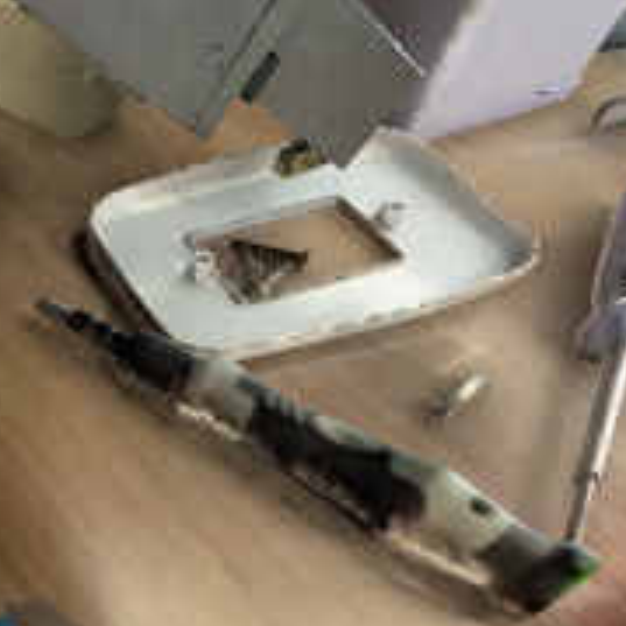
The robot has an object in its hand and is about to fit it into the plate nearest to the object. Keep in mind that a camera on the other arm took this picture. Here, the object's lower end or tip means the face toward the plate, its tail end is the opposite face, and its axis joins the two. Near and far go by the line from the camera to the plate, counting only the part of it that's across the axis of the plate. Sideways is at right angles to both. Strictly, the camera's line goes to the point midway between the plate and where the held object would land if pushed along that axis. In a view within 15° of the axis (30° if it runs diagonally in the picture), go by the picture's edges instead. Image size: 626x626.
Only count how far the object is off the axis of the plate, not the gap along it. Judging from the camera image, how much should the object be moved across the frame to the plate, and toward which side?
8.3 mm toward the right
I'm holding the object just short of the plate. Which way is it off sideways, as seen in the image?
Left.
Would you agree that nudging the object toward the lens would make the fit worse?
No
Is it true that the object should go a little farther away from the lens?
No
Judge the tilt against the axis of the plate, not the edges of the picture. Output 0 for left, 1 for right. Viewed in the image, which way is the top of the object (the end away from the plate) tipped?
0
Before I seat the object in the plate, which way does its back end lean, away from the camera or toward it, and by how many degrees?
Toward the camera, by 5 degrees.
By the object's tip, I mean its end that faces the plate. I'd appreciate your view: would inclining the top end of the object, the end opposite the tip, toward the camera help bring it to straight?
No
